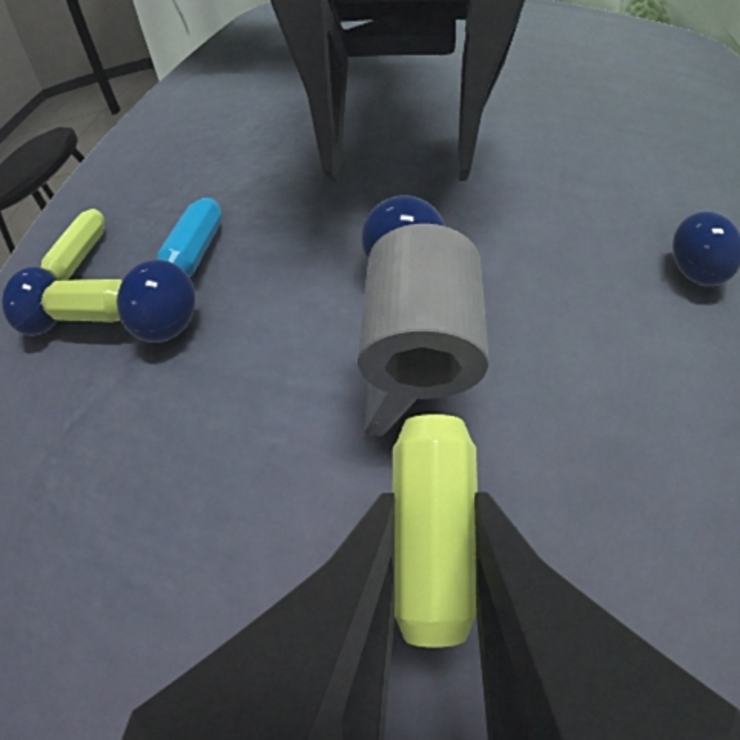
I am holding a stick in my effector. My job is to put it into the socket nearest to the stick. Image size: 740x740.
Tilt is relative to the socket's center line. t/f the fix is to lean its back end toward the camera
true

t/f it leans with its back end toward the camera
false

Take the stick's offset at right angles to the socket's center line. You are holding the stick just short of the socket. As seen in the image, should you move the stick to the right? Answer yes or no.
No

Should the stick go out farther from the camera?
Yes

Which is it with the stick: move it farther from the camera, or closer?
Move it farther from the camera, 3.8 mm.

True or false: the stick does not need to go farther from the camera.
False
